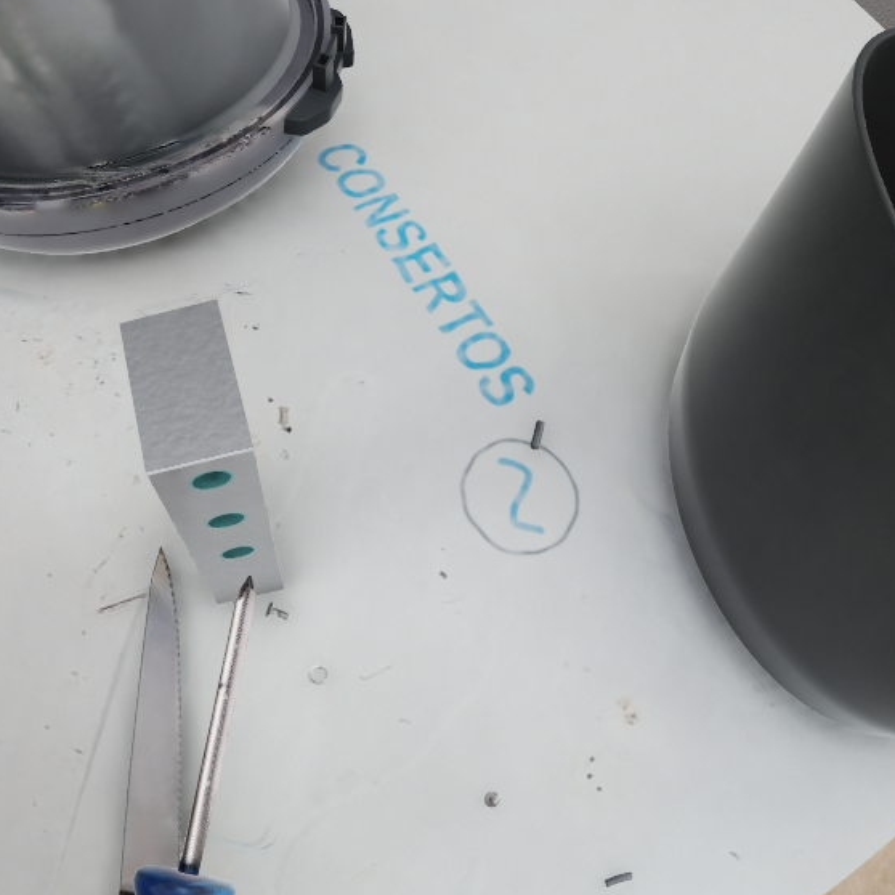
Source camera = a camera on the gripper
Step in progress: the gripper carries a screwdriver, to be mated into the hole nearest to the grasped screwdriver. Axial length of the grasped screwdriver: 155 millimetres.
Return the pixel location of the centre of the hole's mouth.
[226, 520]

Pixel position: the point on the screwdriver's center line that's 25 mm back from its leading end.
[228, 679]

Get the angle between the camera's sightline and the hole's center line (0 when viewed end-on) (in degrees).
69

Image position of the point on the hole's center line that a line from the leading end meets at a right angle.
[238, 578]

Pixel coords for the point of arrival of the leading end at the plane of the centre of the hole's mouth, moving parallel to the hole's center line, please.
[237, 518]

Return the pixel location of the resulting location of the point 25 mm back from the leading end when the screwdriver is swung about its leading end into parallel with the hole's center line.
[272, 679]

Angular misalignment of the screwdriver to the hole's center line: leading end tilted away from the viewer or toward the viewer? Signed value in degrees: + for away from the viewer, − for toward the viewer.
-1

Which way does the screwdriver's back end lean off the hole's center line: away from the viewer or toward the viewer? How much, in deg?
1° away

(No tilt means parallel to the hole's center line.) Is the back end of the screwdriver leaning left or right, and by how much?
Left, 23°

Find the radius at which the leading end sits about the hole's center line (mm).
2.8

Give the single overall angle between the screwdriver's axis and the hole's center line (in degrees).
23
